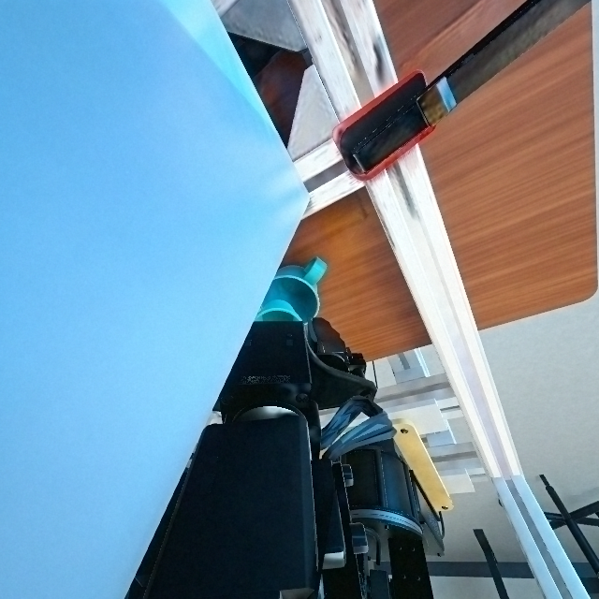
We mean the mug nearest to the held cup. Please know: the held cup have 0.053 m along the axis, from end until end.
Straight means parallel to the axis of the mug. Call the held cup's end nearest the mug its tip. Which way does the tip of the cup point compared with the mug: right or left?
Left

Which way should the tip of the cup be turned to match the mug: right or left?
Right

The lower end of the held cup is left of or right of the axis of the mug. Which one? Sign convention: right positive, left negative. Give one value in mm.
-5.3

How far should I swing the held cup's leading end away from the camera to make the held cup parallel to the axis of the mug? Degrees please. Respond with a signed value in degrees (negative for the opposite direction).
-21

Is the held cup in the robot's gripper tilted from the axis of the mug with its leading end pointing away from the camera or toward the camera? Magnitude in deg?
away, 21°

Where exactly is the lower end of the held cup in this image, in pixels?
[278, 316]

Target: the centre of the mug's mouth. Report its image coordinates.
[288, 303]

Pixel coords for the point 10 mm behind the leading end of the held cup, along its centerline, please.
[277, 319]

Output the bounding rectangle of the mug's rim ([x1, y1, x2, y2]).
[260, 277, 317, 326]

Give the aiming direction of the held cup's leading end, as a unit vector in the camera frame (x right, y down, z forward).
[-0.07, -0.22, 0.97]

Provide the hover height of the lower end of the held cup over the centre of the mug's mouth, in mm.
20.4 mm

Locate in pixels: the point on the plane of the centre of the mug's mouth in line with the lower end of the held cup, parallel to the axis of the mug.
[282, 303]

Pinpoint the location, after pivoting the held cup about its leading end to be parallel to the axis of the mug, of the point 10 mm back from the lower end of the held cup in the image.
[275, 322]
